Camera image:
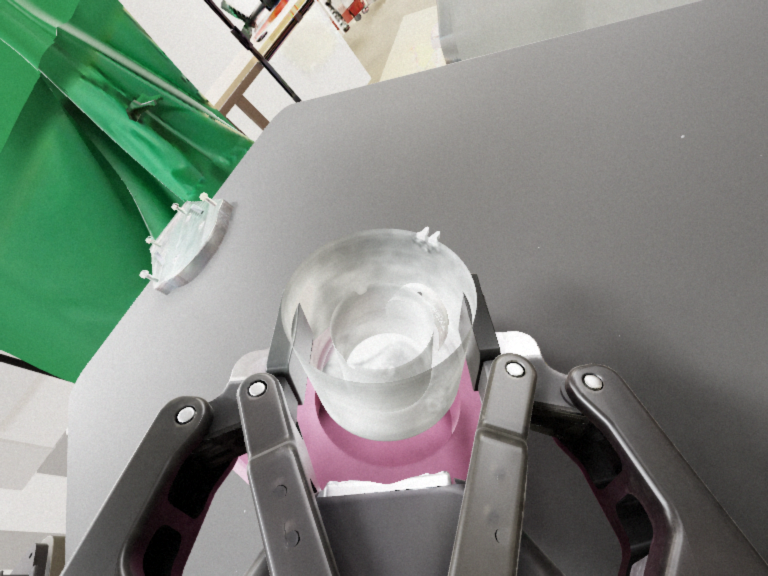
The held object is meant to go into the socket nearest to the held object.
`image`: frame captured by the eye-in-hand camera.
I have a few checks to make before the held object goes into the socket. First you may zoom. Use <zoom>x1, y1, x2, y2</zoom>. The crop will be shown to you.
<zoom>240, 180, 590, 530</zoom>
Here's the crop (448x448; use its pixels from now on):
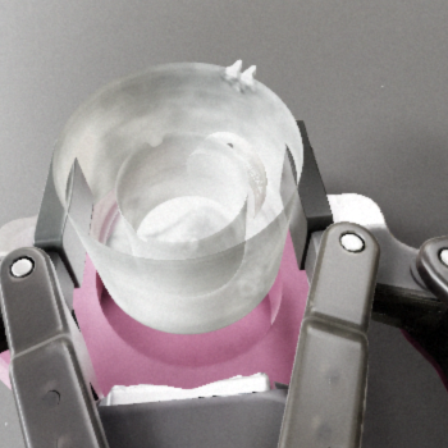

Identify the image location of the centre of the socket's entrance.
(189, 271)

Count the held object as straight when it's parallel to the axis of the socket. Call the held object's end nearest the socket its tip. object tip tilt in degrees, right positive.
6.4

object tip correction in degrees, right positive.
-6.4

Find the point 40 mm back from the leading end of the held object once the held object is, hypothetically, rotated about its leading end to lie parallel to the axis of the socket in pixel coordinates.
(198, 154)

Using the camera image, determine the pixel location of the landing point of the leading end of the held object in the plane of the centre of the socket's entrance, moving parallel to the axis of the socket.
(187, 254)

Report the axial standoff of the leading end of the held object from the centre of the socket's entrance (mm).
7 mm

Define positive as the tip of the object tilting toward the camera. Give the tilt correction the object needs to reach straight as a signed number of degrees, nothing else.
7.3

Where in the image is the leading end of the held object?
(189, 242)

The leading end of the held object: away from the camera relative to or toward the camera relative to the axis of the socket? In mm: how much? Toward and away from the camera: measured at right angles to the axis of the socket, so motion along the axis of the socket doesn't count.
away, 6 mm
